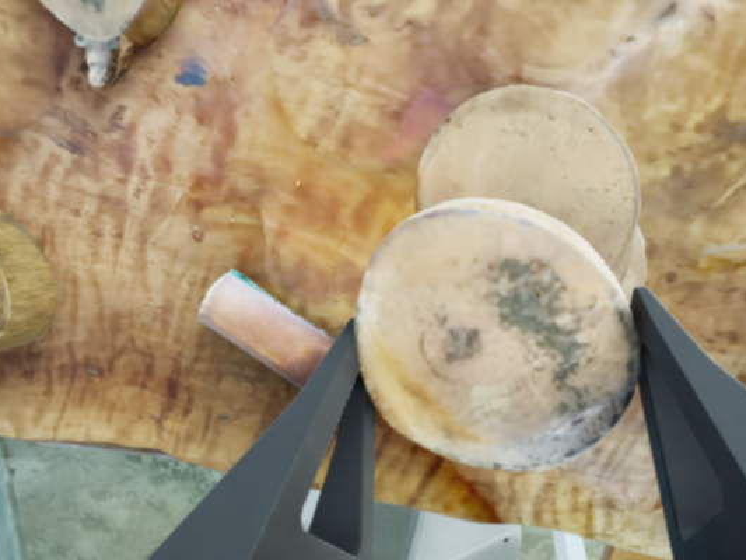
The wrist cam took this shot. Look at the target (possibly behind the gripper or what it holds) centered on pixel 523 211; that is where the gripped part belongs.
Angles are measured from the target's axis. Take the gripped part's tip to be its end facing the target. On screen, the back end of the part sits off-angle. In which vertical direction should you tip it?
Up
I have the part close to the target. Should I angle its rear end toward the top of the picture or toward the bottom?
Top
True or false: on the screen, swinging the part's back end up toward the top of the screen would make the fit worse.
False
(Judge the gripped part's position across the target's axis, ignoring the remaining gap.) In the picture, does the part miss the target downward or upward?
It misses downward in the picture.
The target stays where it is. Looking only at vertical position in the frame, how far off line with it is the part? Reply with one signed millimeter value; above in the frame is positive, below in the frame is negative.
-31 mm
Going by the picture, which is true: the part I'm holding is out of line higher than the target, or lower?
lower
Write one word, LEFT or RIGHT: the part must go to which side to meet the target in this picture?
RIGHT
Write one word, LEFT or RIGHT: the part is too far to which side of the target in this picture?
LEFT
